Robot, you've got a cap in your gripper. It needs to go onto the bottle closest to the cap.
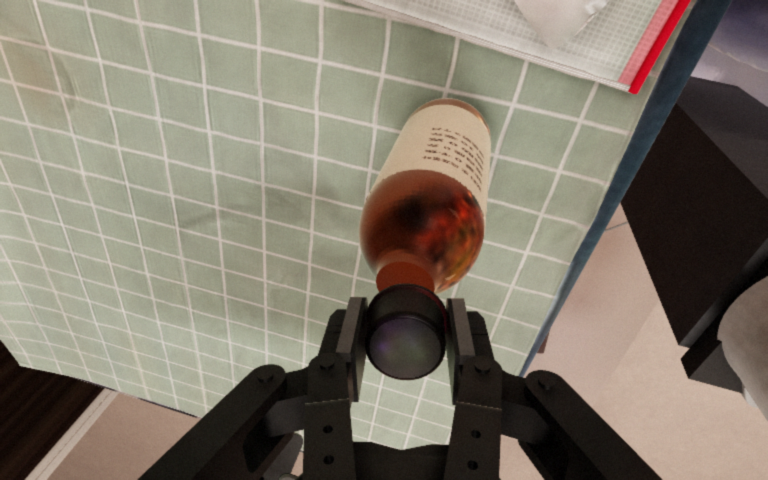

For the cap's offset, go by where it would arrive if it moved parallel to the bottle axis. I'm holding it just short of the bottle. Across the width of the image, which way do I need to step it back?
To the left.
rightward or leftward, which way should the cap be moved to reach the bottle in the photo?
leftward
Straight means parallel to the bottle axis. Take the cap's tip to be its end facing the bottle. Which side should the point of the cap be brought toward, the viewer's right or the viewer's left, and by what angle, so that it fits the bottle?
The viewer's right, 5°
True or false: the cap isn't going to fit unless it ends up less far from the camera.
True
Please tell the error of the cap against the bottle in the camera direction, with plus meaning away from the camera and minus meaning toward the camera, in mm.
+3 mm
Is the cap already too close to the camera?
No
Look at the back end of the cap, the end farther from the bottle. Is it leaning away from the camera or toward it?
Toward it
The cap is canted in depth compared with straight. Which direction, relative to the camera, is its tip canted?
Away from the camera
